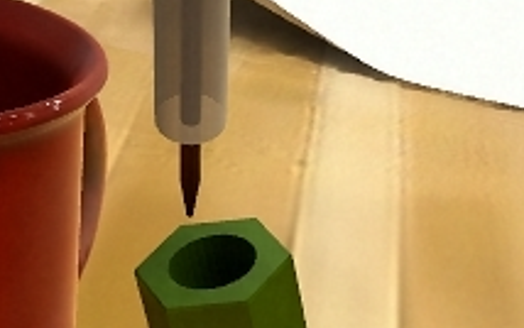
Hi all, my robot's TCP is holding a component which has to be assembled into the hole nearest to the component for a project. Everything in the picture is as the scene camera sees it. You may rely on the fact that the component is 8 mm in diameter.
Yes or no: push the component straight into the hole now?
No. Swing the component's back end 9° to the left and 15° further from the camera, pivoting on its leading end. Move the component 1.3 mm to the right and 6.1 mm nearer to the camera. Then push it straight in.
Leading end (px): (189, 214)
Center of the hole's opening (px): (212, 261)
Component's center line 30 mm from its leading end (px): (191, 24)
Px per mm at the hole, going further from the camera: 5.0
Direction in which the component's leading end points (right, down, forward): [-0.04, 0.62, 0.78]
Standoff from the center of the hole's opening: 3.0 mm
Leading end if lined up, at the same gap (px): (207, 240)
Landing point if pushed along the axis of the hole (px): (194, 235)
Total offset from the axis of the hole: 6.3 mm
